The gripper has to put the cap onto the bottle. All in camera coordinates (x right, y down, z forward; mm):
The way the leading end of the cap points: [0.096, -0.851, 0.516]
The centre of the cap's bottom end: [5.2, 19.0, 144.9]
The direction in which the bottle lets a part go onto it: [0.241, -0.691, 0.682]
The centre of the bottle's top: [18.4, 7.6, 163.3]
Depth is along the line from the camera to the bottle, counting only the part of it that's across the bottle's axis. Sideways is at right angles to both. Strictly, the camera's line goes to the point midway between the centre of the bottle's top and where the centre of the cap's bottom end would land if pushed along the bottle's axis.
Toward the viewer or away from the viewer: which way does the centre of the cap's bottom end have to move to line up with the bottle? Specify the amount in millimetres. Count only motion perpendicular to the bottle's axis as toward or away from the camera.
Away, 4 mm
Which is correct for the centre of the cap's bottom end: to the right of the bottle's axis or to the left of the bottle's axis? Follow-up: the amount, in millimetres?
Left, 8 mm
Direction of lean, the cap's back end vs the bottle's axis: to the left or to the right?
Right
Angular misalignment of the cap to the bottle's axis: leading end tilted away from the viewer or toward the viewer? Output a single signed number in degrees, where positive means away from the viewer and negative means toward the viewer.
-13
